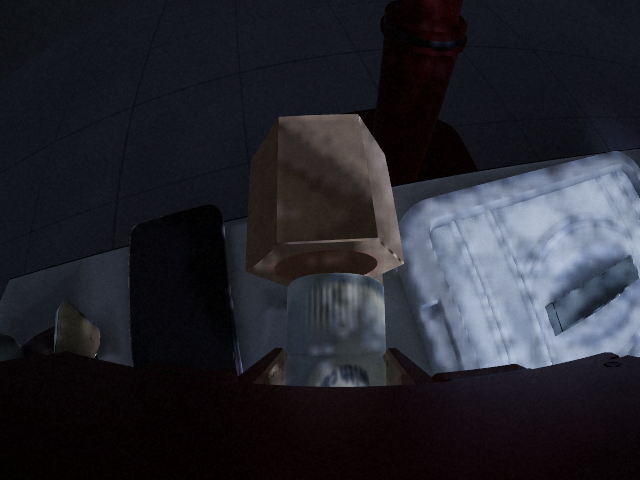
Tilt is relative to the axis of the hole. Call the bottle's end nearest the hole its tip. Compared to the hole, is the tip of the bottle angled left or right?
Right.
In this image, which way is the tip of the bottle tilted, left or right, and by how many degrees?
Right, 4 degrees
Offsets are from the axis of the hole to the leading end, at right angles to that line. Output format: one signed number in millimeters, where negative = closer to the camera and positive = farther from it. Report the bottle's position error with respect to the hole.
4.6
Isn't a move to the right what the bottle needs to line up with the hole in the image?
No
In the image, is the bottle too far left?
No
